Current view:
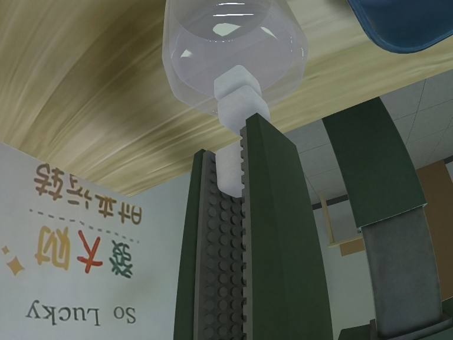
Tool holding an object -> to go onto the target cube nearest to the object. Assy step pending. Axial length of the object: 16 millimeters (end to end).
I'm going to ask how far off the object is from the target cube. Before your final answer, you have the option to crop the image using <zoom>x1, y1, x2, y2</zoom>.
<zoom>150, 50, 270, 170</zoom>
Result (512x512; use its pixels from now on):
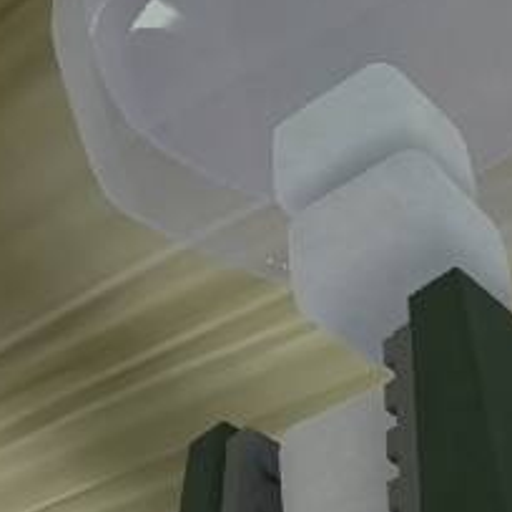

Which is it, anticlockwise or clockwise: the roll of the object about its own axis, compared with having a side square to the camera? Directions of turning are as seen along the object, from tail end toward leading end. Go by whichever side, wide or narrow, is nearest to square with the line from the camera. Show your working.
Across its leading end, its midline runs from (313, 451) to (465, 382)
Square to the camera, that would run from (295, 430) to (477, 406)
So it's rolled about 29° anticlockwise
So: Anticlockwise
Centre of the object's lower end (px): (386, 418)
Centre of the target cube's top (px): (410, 318)
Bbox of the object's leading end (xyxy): [269, 349, 500, 475]
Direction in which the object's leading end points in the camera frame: [-0.08, -0.89, 0.45]
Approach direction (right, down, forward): [-0.09, -0.89, 0.45]
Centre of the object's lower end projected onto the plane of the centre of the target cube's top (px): (372, 324)
